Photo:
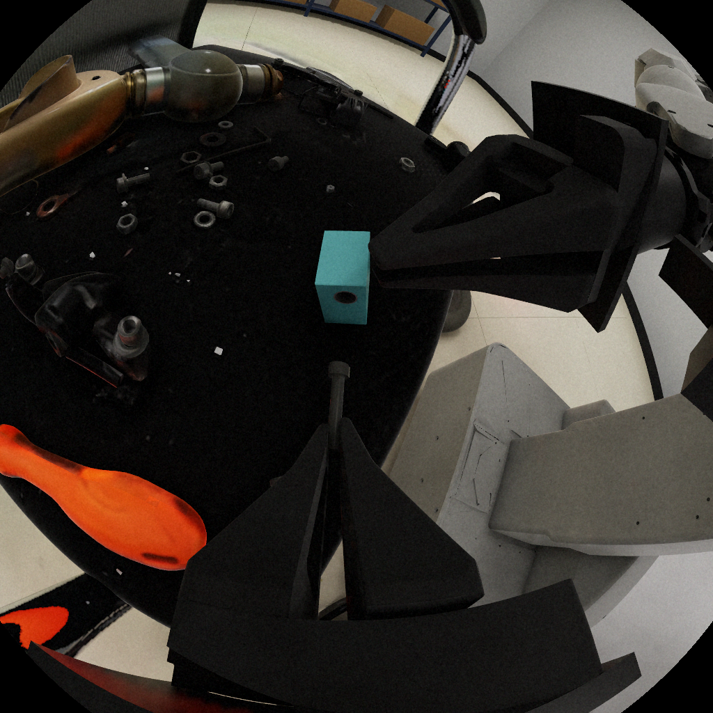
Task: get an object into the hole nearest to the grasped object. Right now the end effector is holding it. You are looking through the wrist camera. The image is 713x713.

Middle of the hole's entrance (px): (345, 297)
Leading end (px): (339, 364)
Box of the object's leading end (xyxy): [329, 360, 349, 368]
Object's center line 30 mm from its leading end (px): (332, 441)
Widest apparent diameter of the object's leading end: 21 px
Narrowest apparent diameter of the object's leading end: 8 px
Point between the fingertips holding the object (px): (334, 432)
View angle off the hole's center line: 58 degrees
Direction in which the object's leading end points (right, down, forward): [0.07, -0.91, 0.41]
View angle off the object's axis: 68 degrees
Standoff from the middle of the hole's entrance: 30.4 mm
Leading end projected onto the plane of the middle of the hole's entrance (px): (346, 298)
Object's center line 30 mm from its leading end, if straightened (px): (332, 441)
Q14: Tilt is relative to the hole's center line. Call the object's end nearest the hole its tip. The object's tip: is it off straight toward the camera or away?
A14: Away, by 3°.
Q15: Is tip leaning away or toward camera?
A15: away
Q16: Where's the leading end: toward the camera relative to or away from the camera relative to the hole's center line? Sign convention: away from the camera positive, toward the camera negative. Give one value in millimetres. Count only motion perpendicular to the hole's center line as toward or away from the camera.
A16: 0.1
